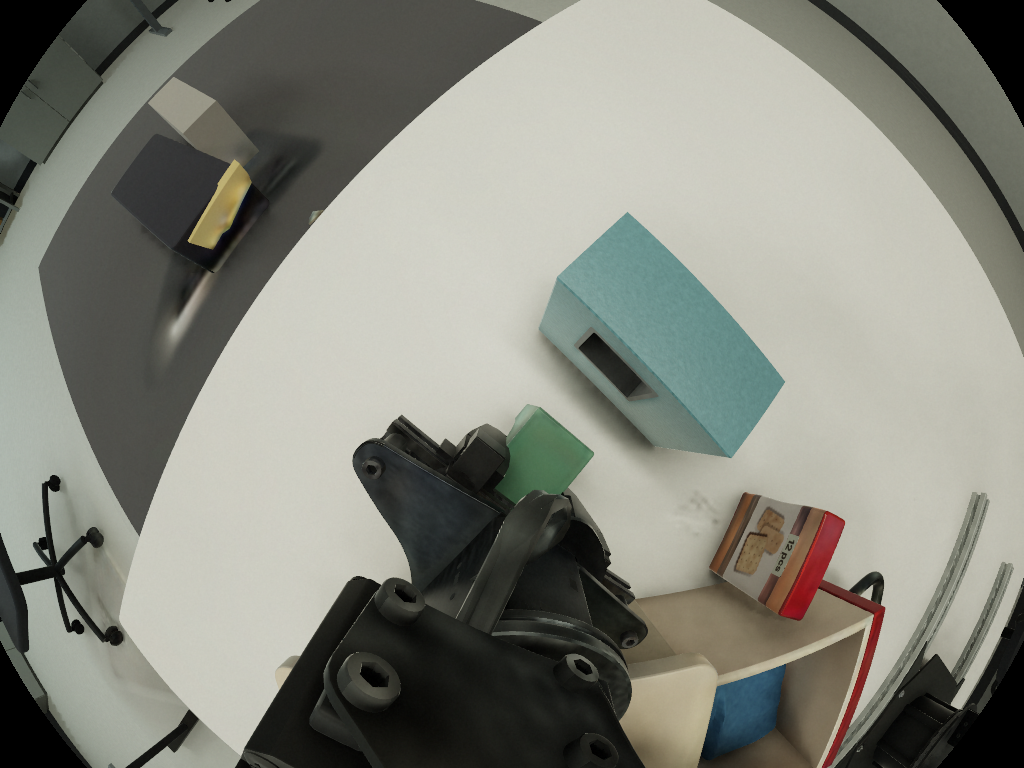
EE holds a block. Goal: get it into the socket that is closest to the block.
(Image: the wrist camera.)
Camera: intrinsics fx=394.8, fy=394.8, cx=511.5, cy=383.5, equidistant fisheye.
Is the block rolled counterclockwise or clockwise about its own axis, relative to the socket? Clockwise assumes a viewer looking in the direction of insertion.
clockwise
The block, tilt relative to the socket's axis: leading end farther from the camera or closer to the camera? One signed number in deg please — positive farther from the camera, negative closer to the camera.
-1
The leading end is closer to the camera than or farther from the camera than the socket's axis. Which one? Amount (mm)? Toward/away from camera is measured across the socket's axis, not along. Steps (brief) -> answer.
Leading end at (559, 426), socket at (612, 368)
Gap along the axis ≈ 32.5 mm
Pushed straight in, it lands at (612, 371)
Its miss has a component of 2.5 px farther from the camera
Scale that way ≈ 0.66 px/mm
Offset = 2.5 / 0.66 = 3.8 mm
Answer: farther, 3.8 mm
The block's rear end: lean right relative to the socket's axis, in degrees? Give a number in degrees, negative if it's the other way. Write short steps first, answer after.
Leading end at (559, 426)
30 mm back along its center line: (513, 482)
If it were straight, that would be at (508, 478)
The difference has a component of 6.6 px right
At about 2.42 px/mm, that's 6.6 / 2.42 = 2.7 mm
Its rear end leans asin(2.7 / 30) = 5° that way, so its leading end points left
Answer: 5
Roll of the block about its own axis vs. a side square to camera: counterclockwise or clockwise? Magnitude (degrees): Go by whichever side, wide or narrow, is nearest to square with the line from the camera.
clockwise, 14 degrees
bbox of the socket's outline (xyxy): [577, 332, 653, 397]
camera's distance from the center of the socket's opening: 16.6 cm
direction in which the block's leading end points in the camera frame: [0.64, -0.77, 0.08]
